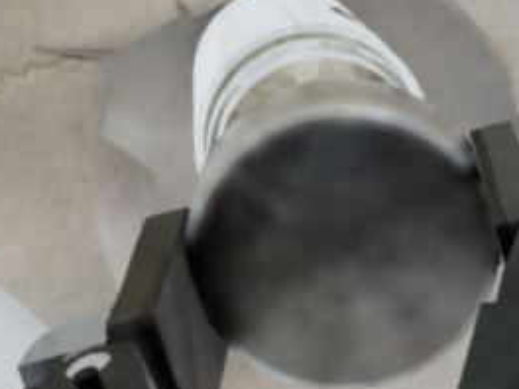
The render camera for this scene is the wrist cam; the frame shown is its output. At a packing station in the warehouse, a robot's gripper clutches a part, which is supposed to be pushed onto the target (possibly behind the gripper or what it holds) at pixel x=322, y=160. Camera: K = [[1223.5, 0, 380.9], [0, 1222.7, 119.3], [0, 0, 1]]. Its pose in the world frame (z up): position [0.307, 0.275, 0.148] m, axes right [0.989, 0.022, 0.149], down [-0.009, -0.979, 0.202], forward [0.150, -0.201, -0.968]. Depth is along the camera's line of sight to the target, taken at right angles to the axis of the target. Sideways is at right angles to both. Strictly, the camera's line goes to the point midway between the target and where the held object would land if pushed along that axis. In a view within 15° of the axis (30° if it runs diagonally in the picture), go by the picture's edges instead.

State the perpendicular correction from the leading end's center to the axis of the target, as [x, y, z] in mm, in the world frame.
[-0.4, 2.8, 0.0]
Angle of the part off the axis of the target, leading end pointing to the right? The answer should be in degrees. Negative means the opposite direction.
+9
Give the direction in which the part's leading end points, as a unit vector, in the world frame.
[0.11, 0.13, -0.99]
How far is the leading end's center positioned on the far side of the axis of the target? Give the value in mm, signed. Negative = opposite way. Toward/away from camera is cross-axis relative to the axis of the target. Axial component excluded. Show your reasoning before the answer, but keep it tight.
Leading end at (342, 218), target at (322, 160)
Gap along the axis ≈ 26.0 mm
Pushed straight on, it lands at (324, 176)
Its miss has a component of 15.6 px further from the camera
Scale that way ≈ 5.66 px/mm
Offset = 15.6 / 5.66 = 2.8 mm
Final answer: +2.8
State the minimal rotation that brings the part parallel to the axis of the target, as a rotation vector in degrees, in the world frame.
[-8, 6, 0]
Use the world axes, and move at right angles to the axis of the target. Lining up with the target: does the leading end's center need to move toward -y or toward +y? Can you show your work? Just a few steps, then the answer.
Move to the right ≈ 0.8 mm, along [0.92, 0.39, 0.00]
Move further from the camera ≈ -2.8 mm, along [0.39, -0.92, 0.00]
y: 0.8 × 0.39 + -2.8 × -0.92 = 2.9 mm
Final answer: +y
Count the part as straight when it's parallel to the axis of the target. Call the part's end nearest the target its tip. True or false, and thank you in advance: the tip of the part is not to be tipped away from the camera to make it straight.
False
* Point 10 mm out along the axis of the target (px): (329, 174)
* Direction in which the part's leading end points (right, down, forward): [-0.04, -0.33, 0.94]
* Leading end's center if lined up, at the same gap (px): (340, 200)
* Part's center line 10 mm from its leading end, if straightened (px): (351, 238)
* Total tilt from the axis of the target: 10 degrees
